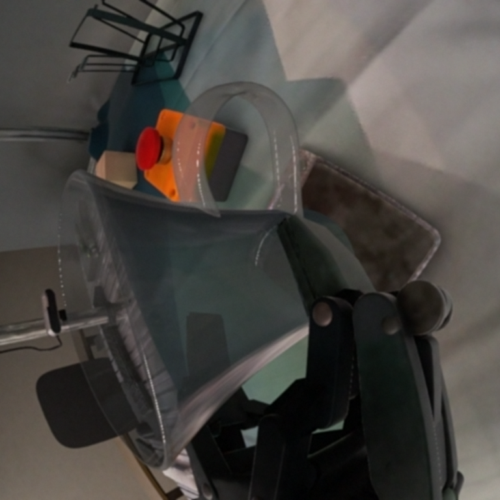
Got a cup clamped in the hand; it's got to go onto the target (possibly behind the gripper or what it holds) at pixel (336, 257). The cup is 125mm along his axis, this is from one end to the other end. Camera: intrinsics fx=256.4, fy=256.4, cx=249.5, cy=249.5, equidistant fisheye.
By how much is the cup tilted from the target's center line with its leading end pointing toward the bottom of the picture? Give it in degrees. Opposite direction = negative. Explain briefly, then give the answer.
Leading end at [302, 267]
50 mm back along its center line: [250, 283]
If it were straight, that would be at [248, 282]
The difference has a component of 1.4 px toward the bottom of the picture
At about 2.14 px/mm, that's 1.4 / 2.14 = 0.7 mm
Its tail end leans asin(0.7 / 50) = 1° that way, so its leading end points toward the top of the picture
Final answer: -1

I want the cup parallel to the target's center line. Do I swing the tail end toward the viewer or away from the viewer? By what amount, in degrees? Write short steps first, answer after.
If it were straight, the cup would be seen about 31° from end-on
It's seen about 30° from end-on
Its tail end leans 31 - 30 = 1° toward the viewer, so its leading end points away from the viewer
Final answer: away, 1°

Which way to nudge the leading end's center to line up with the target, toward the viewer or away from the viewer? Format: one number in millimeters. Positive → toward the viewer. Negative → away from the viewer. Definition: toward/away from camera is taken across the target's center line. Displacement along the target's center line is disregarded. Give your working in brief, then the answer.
Leading end at [302, 267], target at [336, 257]
Gap along the axis ≈ 28.7 mm
Pushed straight on, it lands at [322, 261]
Its miss has a component of 15.0 px away from the viewer
Scale that way ≈ 1.28 px/mm
Offset = 15.0 / 1.28 = 11.7 mm
Final answer: 11.7
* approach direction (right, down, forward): [0.66, -0.09, 0.74]
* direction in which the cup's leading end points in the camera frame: [0.65, -0.10, 0.76]
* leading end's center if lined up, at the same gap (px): [318, 262]
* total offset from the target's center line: 11.8 mm
